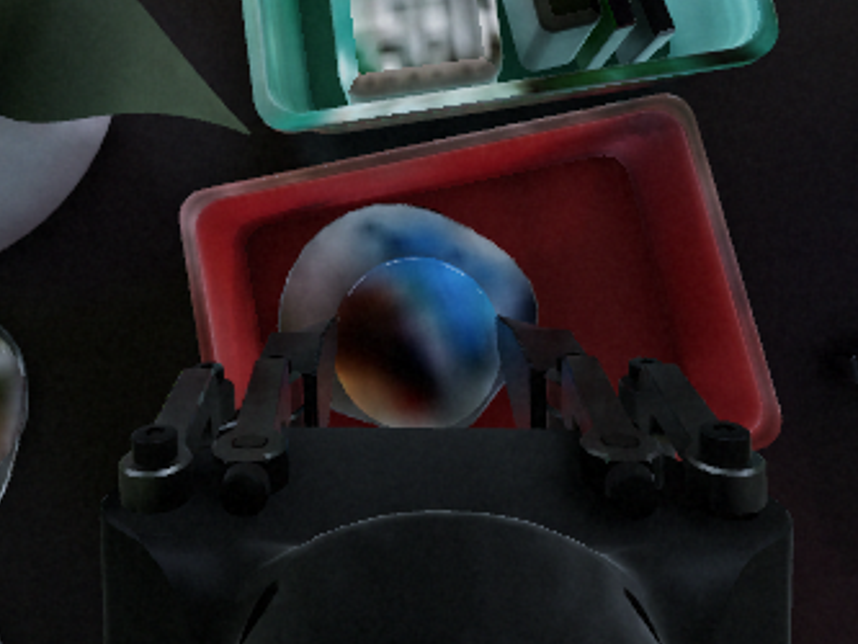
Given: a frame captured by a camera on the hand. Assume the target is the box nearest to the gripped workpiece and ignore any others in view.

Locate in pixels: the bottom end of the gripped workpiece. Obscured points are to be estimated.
[407, 316]
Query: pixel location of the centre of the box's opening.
[466, 312]
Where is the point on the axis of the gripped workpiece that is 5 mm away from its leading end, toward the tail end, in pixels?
[407, 316]
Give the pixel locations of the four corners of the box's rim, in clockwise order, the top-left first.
[188, 203], [679, 101], [774, 432], [241, 534]
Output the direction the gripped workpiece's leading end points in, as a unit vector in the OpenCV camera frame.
[0.07, 0.20, 0.98]
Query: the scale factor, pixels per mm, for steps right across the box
3.7
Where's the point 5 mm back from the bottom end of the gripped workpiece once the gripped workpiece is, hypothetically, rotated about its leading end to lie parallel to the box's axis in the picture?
[406, 316]
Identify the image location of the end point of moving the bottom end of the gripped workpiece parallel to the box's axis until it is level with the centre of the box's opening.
[407, 316]
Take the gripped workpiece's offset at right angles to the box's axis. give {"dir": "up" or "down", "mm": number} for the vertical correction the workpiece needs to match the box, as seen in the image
{"dir": "up", "mm": 1.0}
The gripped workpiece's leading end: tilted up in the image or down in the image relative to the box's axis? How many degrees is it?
Unclear from this view: somewhere between 19.0 deg up and 13.0 deg down. A closer look or another angle would help.
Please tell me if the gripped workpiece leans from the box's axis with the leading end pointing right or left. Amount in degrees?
Unclear from this view: probably between 25.0 deg left and 8.0 deg right. I'd look again from closer, or from another side.
